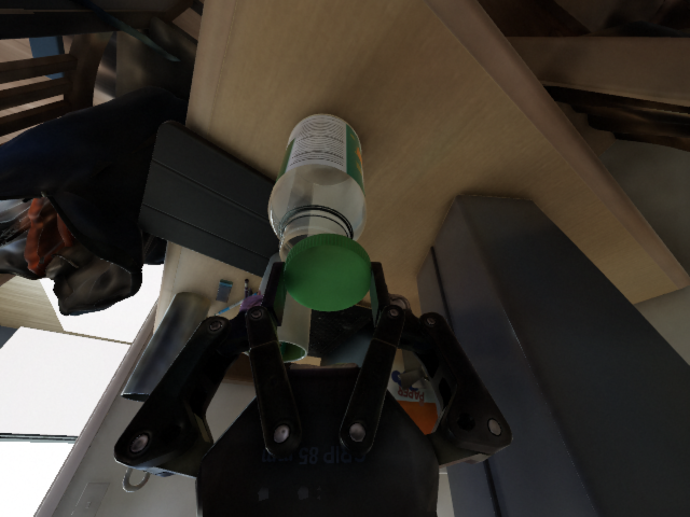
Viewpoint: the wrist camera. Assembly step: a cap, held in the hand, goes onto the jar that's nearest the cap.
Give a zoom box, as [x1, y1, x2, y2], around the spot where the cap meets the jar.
[240, 180, 400, 340]
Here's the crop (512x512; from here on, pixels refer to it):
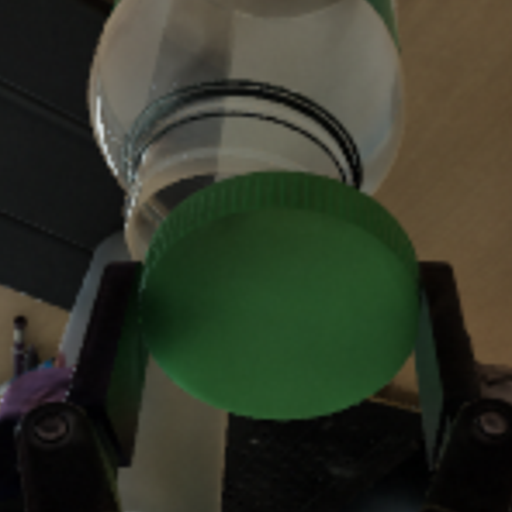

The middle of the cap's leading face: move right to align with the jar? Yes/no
No

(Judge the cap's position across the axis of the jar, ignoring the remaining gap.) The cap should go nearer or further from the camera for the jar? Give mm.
Nearer, 2.8 mm.

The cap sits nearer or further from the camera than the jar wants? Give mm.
Further, 2.8 mm.

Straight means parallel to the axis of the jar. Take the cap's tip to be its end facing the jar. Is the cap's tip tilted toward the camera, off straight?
No.

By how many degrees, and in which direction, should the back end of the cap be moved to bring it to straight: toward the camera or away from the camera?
14°, away from the camera
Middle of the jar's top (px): (235, 246)
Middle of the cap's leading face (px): (282, 289)
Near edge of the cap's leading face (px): (294, 170)
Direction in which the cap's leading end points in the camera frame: [-0.03, -0.58, 0.81]
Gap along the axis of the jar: 8.7 mm
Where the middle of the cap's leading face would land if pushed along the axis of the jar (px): (284, 258)
